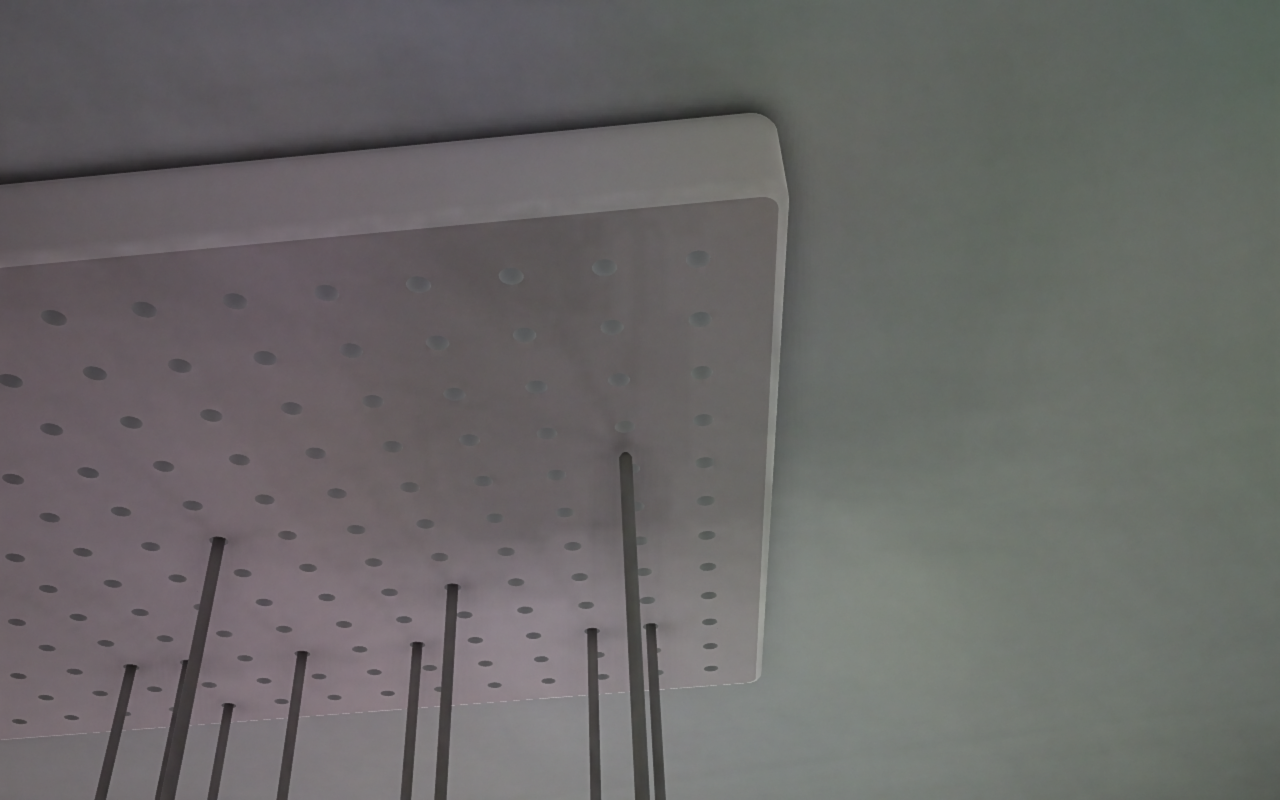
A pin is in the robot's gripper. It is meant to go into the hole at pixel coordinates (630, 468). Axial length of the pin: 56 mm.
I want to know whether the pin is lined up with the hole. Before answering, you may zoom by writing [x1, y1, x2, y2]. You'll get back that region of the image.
[460, 390, 760, 690]
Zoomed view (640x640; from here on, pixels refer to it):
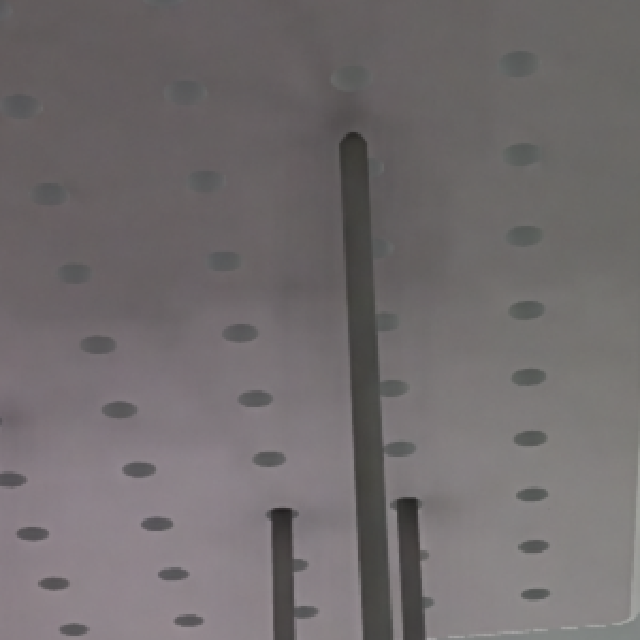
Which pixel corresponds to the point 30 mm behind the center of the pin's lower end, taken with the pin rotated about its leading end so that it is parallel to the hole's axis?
(374, 605)
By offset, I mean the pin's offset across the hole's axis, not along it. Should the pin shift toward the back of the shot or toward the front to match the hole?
Toward the back
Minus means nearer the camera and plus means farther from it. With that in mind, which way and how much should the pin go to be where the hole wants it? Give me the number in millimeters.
+5.0 mm
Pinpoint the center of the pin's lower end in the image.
(352, 135)
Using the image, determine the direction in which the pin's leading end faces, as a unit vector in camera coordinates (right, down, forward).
[-0.05, -0.89, 0.45]
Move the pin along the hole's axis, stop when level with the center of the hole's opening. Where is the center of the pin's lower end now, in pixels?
(352, 123)
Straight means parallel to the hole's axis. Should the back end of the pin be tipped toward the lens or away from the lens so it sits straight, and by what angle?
Toward the lens, 10°
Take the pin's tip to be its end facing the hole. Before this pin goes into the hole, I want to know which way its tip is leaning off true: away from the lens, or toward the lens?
Toward the lens
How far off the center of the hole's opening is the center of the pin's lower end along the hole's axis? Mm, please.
0.9 mm
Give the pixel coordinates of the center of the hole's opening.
(363, 167)
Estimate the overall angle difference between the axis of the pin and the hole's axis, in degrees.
10 degrees
